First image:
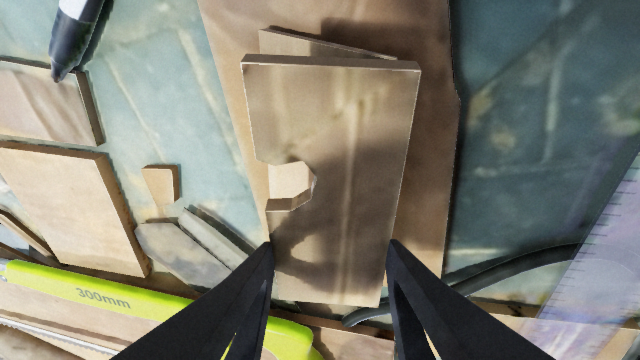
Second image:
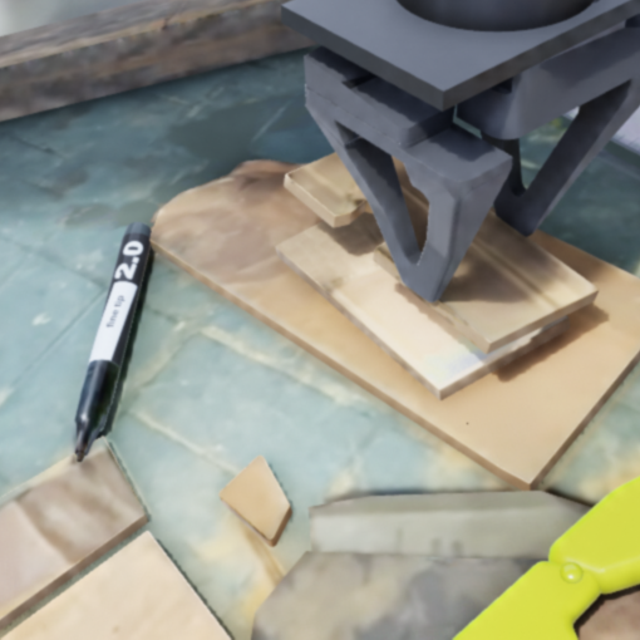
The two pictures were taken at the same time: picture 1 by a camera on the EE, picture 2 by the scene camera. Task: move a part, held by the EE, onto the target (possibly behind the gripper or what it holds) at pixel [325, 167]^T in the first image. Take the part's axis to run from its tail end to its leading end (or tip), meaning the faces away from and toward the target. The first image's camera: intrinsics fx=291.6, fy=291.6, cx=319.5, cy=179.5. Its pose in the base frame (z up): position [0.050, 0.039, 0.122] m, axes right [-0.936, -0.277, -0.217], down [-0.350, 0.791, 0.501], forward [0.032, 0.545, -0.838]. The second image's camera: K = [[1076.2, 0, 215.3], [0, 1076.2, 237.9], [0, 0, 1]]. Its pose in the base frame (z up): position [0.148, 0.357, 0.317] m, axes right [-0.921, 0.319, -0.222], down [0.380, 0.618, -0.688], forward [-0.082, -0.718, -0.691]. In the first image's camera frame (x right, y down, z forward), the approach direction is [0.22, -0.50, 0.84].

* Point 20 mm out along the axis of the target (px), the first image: (314, 193)
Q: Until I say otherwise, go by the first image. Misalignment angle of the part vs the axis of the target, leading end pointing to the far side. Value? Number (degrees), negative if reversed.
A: -1.7
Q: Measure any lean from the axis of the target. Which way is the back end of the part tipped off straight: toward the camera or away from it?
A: The back end is tipped away from the camera.
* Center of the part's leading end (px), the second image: (429, 240)
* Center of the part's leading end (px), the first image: (329, 208)
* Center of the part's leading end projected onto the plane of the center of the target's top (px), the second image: (434, 278)
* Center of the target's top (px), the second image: (411, 278)
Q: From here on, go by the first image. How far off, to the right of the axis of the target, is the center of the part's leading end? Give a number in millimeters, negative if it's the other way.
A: 7.4
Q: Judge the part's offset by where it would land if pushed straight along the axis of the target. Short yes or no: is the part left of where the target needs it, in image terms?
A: No
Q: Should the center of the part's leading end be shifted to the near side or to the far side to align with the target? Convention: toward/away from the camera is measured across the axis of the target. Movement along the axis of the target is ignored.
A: Near side
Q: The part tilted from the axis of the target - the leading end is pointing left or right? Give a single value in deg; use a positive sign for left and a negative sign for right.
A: 11.4
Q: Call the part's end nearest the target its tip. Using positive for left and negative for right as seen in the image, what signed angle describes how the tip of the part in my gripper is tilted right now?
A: 11.4°
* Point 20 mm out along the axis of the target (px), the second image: (405, 242)
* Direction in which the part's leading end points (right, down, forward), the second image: [0.03, 0.73, 0.68]
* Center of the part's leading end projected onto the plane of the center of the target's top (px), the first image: (338, 181)
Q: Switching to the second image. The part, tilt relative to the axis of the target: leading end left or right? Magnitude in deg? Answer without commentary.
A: 11.3° left
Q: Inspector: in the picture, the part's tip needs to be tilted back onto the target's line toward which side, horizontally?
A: Right
